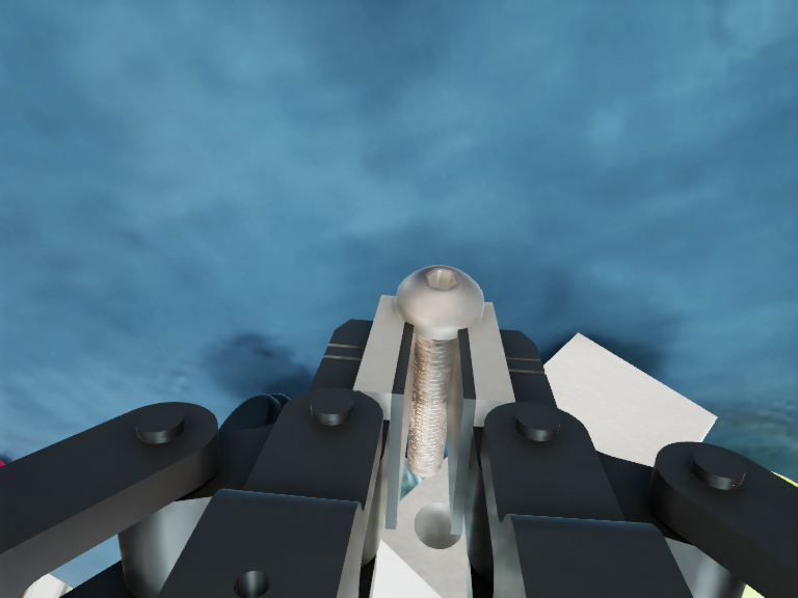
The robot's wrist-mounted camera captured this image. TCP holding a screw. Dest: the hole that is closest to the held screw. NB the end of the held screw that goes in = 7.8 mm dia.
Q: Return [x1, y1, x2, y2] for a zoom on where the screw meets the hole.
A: [300, 328, 570, 598]
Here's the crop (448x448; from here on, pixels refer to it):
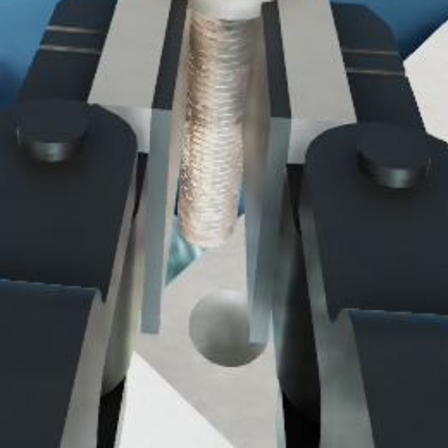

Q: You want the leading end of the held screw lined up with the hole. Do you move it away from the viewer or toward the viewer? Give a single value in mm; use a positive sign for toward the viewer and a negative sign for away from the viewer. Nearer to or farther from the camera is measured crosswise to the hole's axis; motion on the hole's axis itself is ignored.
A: 1.6

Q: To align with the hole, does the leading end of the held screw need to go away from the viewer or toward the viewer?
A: toward

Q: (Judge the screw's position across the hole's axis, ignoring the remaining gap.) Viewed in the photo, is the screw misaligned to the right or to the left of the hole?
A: Left

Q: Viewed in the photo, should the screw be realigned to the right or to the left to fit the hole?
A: Right
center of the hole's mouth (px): (229, 327)
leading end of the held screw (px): (206, 225)
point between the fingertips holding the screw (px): (218, 59)
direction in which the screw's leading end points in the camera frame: [-0.02, 0.73, 0.69]

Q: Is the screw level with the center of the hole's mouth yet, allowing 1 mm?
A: no
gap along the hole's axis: 23.8 mm
